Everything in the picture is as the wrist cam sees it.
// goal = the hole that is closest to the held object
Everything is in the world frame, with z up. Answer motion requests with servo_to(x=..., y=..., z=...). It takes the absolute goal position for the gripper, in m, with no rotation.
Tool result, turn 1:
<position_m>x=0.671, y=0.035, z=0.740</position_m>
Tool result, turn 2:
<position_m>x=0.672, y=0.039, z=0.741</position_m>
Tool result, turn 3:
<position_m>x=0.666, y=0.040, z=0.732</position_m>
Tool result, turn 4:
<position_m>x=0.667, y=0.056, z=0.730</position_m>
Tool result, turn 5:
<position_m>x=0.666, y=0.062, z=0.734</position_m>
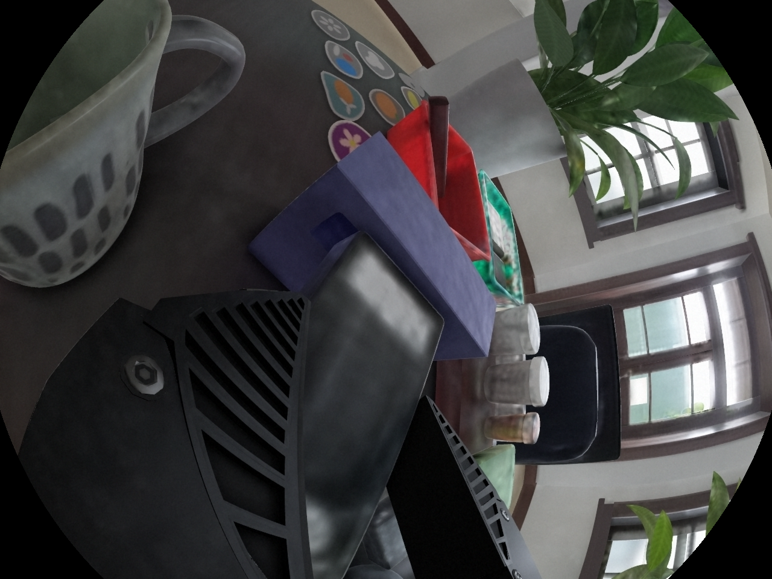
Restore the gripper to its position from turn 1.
servo_to(x=0.671, y=0.035, z=0.740)
